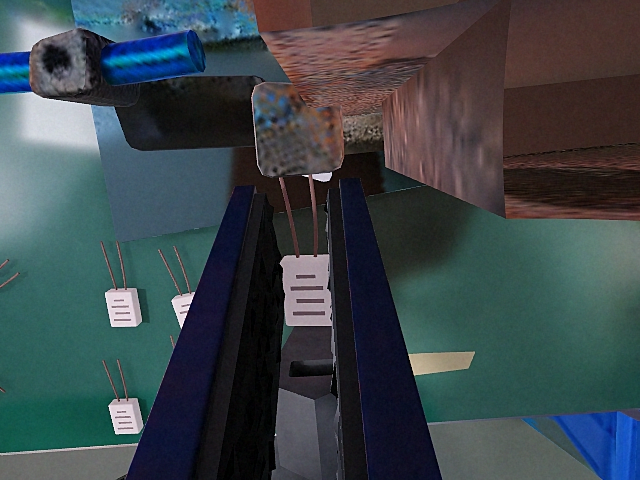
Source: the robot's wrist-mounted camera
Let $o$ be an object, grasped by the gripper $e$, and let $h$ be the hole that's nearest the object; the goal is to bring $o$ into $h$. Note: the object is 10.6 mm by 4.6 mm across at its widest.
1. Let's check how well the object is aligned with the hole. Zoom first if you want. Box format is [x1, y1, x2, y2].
[110, 120, 470, 480]
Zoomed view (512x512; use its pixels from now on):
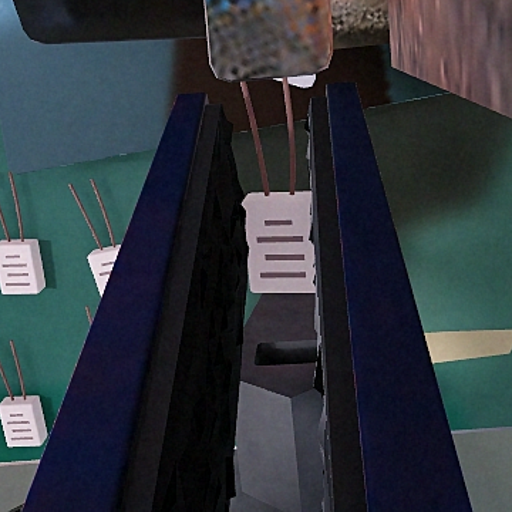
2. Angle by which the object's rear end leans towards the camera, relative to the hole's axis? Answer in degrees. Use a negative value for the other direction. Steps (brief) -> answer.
Leading end at [287, 287]
30 mm back along its center line: [270, 88]
If it were straight, that would be at [268, 88]
The difference has a component of 0.1 px closer to the camera
At about 0.75 px/mm, that's 0.1 / 0.75 = 0.1 mm
Its rear end leans asin(0.1 / 30) = 0° that way
So: 0
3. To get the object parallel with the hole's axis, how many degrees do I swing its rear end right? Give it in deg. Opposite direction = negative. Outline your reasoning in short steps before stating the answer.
Leading end at [287, 287]
30 mm back along its center line: [270, 88]
If it were straight, that would be at [268, 88]
The difference has a component of 1.6 px right
At about 7.28 px/mm, that's 1.6 / 7.28 = 0.2 mm
Its rear end leans asin(0.2 / 30) = 0° that way
So: 0
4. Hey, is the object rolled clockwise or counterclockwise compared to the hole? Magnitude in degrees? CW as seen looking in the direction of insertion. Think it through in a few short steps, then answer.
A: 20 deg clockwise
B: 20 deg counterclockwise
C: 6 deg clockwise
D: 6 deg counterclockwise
Across its leading end, its midline runs from [253, 287] to [321, 287]
Matched to the hole, that would run from [252, 289] to [322, 285]
So it's rolled about 6° clockwise
So: C
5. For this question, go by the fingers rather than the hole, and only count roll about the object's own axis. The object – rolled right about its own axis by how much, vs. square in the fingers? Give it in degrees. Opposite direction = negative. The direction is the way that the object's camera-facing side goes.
-7
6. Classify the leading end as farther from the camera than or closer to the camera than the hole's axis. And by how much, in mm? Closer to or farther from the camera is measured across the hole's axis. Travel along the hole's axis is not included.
2.1 mm closer
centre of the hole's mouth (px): [293, 352]
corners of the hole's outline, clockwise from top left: [257, 342], [331, 338], [332, 362], [253, 366]
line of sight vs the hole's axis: 57 deg
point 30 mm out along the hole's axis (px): [277, 172]
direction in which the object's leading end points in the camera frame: [0.07, 0.96, 0.26]
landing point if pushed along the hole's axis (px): [293, 359]
